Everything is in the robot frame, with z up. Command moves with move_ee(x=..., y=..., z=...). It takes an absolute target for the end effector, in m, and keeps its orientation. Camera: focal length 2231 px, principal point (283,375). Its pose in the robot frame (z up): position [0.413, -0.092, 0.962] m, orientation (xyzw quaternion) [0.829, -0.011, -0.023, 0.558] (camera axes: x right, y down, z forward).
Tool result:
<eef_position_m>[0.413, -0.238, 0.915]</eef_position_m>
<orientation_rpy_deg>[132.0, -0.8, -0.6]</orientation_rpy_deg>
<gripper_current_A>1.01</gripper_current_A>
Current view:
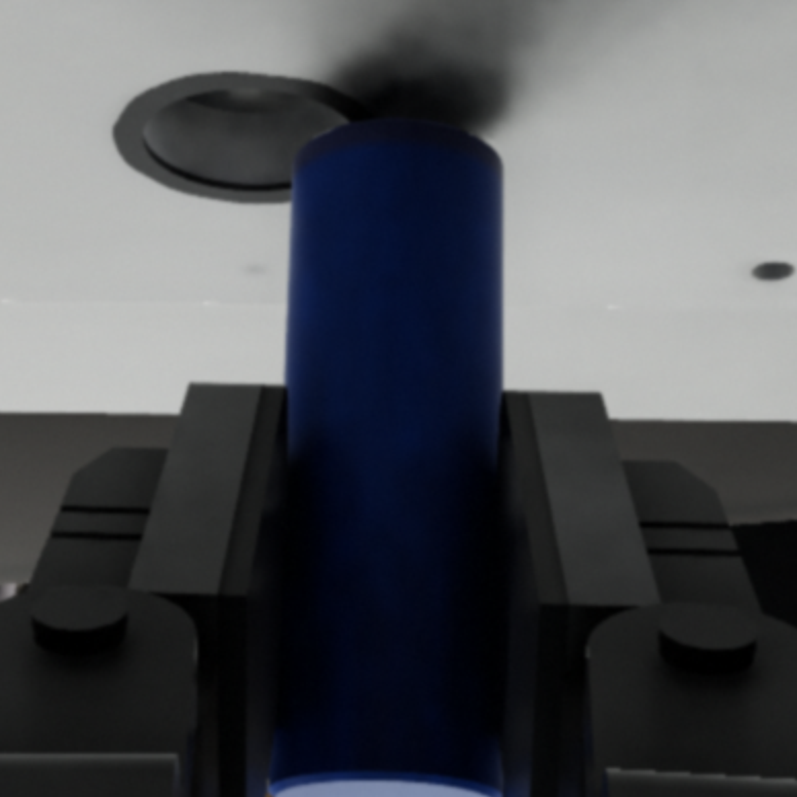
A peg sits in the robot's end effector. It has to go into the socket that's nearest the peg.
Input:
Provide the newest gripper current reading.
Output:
1.01 A

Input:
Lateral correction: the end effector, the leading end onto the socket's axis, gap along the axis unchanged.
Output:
move_ee(x=0.401, y=-0.242, z=0.915)
